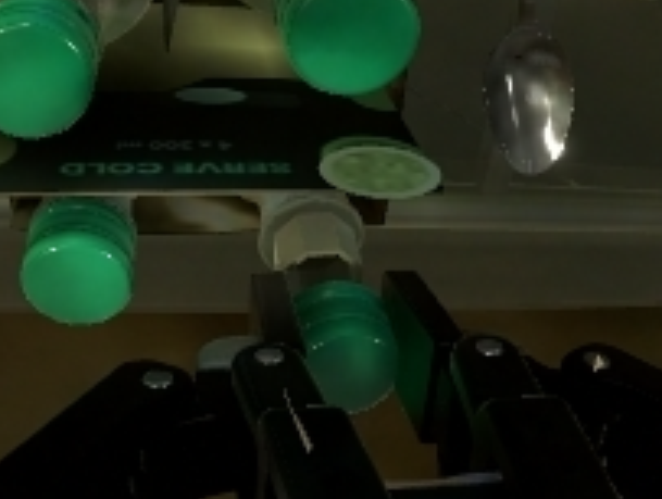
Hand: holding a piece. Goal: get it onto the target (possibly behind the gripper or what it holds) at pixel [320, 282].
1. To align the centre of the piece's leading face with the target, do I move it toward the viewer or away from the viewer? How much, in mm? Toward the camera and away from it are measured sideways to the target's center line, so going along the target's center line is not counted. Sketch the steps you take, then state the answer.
Leading end at (330, 324), target at (320, 282)
Gap along the axis ≈ 9.0 mm
Pushed straight on, it lands at (324, 296)
Its miss has a component of 13.8 px away from the viewer
Scale that way ≈ 3.14 px/mm
Offset = 13.8 / 3.14 = 4.4 mm
=> Toward, 4.4 mm
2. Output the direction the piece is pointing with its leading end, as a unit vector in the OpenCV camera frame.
[-0.03, -0.60, 0.80]
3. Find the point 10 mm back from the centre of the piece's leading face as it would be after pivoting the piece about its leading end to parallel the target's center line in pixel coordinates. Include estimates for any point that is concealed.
(337, 357)
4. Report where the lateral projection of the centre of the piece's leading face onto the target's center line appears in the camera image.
(326, 310)
